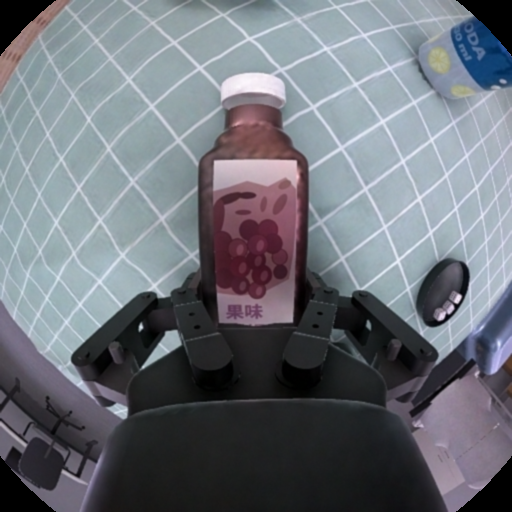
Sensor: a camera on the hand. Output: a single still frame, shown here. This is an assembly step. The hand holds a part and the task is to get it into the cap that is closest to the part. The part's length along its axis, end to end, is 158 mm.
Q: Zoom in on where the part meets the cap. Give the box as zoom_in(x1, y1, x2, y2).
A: zoom_in(140, 50, 450, 360)
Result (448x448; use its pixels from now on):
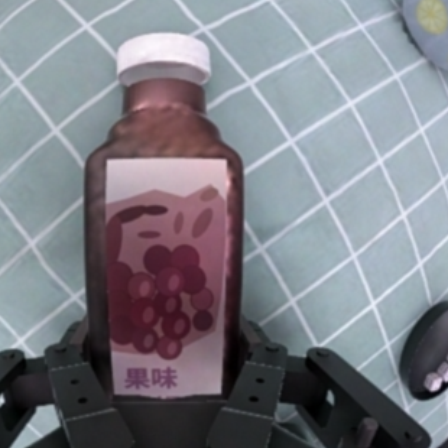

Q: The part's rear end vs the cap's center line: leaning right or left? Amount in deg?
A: 0°

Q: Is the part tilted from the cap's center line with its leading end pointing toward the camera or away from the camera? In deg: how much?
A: away, 9°

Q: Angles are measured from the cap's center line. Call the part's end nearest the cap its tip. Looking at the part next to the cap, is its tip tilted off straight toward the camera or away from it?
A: Its tip is tilted off away from the camera.

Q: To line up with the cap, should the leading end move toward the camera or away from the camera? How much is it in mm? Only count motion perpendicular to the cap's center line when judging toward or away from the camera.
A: away, 1.9 mm
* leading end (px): (164, 96)
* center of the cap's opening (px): (163, 77)
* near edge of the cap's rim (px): (163, 62)
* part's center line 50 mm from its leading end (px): (164, 207)
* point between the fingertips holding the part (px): (164, 331)
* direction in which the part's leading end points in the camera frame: [-0.01, -0.98, -0.18]
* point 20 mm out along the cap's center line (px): (164, 119)
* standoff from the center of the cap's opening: 9.6 mm
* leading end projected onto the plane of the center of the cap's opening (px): (163, 76)
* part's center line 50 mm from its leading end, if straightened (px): (165, 207)
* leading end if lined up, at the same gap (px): (164, 97)
